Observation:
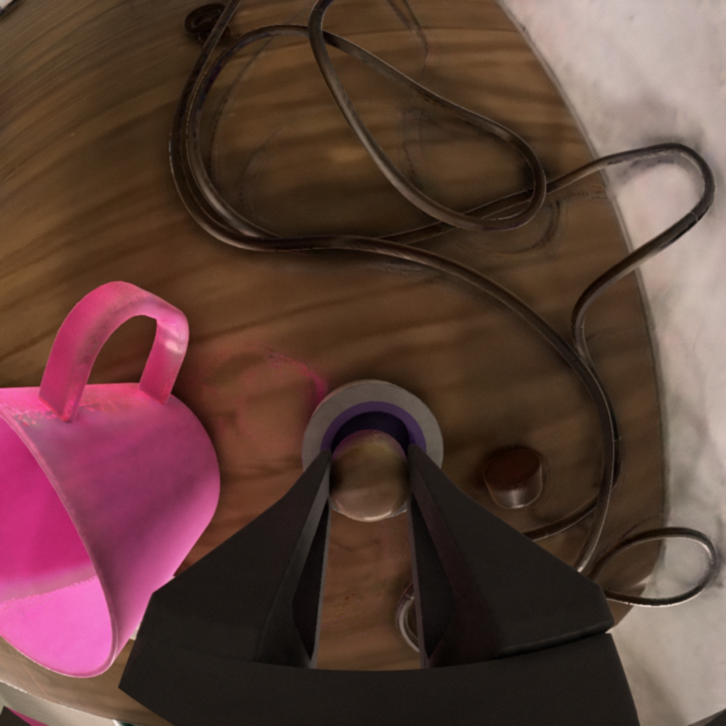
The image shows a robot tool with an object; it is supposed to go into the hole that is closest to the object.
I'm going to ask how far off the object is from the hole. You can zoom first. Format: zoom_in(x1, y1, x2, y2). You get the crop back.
zoom_in(250, 340, 450, 540)
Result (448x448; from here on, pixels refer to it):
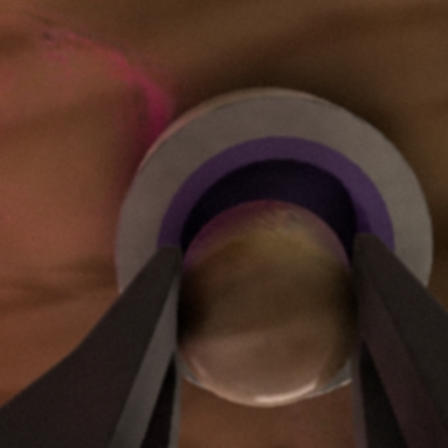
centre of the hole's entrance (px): (276, 256)
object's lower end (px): (264, 279)
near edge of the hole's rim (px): (248, 162)
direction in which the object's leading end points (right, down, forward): [0.00, -0.05, 1.00]
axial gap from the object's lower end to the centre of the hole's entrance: 2.4 mm
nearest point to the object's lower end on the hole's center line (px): (277, 260)
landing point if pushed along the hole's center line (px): (263, 275)
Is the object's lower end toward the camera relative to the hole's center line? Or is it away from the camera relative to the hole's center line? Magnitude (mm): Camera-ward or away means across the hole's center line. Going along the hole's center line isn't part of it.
away, 2.4 mm
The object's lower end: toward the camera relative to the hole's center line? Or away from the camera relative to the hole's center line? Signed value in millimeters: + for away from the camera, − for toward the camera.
+2.4
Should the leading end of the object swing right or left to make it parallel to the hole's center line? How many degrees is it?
left, 4.2°
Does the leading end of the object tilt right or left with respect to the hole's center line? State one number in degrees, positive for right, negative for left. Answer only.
+4.2
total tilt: 4.4°
